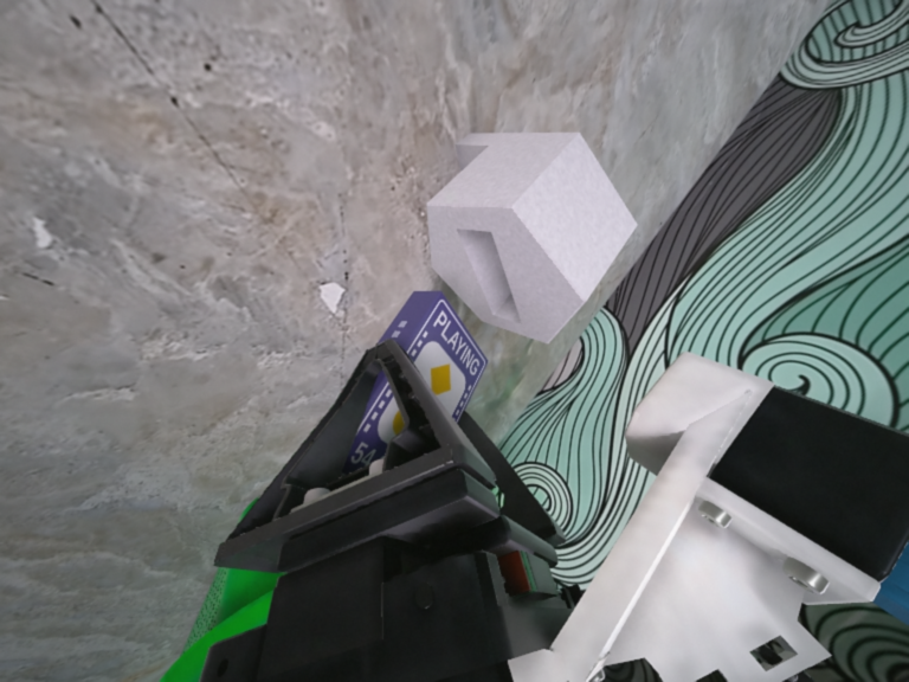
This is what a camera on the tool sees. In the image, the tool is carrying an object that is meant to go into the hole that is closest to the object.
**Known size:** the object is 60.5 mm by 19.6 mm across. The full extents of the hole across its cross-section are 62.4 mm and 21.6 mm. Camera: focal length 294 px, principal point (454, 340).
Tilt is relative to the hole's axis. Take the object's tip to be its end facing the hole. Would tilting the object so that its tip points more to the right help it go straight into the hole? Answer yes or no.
yes
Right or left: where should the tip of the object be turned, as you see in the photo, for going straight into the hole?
right
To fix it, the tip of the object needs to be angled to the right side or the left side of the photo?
It needs to be angled to the right side.
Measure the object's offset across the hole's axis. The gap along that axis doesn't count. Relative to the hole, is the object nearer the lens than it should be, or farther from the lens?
Farther
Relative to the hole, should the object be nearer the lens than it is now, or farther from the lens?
Nearer
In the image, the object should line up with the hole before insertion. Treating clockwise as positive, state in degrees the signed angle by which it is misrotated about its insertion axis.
-5°
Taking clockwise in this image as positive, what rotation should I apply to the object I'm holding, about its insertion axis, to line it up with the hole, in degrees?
+5°
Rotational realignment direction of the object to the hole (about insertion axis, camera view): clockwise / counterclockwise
clockwise
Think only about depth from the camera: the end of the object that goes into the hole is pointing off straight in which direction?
Away from the camera
